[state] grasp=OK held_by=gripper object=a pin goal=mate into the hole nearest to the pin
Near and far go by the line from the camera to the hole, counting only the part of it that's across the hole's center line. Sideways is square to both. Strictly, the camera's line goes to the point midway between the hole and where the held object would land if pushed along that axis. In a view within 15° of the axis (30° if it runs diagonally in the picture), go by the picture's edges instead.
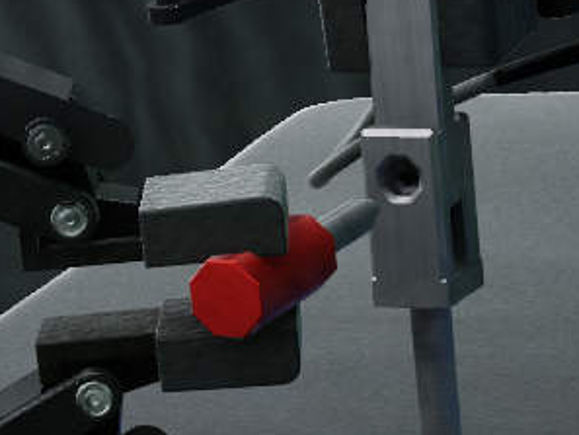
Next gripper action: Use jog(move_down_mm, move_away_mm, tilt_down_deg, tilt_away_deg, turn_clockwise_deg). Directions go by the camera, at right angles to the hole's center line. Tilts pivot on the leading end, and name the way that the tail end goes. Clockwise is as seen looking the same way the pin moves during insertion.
jog(-1.7, 2.7, -1, 1, 0)
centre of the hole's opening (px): (399, 178)
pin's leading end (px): (371, 208)
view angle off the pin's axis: 29°
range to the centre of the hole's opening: 42.6 cm
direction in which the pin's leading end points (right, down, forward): [0.44, -0.31, 0.84]
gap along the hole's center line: 1.59 cm
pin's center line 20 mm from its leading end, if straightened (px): (304, 247)
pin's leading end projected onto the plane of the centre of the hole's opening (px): (420, 180)
